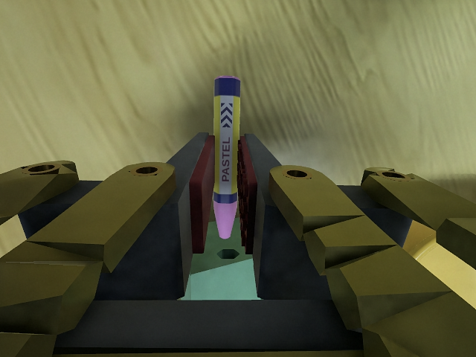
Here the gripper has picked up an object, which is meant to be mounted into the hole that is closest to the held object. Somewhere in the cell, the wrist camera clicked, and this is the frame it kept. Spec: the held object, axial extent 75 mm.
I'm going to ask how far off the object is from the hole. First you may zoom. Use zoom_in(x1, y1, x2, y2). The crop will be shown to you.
zoom_in(140, 160, 300, 320)
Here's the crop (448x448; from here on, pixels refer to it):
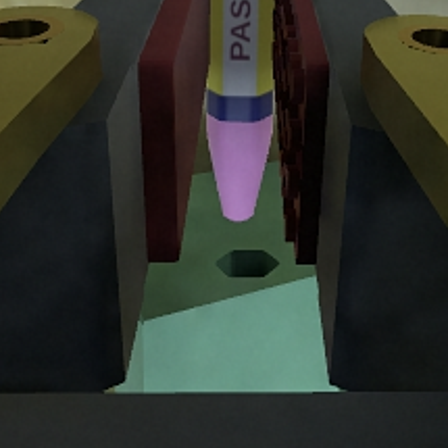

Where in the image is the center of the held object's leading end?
(238, 216)

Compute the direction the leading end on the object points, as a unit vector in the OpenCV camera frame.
[-0.03, 0.98, 0.21]

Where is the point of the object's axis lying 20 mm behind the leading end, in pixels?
(239, 109)

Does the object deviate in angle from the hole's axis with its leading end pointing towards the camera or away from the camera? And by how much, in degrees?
3.0° away

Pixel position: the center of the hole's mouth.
(247, 263)

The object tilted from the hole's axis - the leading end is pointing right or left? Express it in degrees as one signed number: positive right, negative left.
-0.8

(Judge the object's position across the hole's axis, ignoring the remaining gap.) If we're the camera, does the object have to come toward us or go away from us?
away from us

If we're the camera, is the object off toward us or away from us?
toward us

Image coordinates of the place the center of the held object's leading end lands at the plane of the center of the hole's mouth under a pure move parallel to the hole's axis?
(237, 281)

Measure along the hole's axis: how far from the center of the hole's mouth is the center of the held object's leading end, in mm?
12.4 mm
